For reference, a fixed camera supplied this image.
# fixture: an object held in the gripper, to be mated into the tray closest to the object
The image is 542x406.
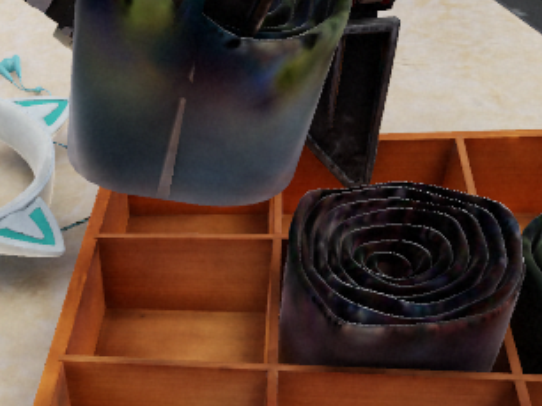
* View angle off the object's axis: 57.6°
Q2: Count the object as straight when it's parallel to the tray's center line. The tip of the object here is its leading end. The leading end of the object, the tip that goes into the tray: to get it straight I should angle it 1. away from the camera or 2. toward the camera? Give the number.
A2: 2
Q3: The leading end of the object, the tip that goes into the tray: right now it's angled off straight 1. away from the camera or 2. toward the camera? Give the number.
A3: 1
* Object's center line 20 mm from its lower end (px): [192, 85]
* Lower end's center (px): [182, 137]
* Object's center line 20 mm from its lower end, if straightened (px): [181, 83]
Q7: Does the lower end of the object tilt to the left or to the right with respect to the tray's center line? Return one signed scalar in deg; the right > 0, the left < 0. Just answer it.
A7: -10.7
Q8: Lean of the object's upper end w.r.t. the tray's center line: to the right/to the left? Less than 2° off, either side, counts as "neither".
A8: Right
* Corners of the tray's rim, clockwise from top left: [96, 238], [273, 238], [269, 365], [63, 355]
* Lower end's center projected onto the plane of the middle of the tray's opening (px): [185, 296]
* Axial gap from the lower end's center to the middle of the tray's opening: 74 mm
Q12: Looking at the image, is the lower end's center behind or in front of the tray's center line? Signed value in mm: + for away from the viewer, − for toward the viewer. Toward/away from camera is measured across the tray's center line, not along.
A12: -1
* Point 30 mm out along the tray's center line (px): [171, 237]
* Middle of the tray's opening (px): [173, 294]
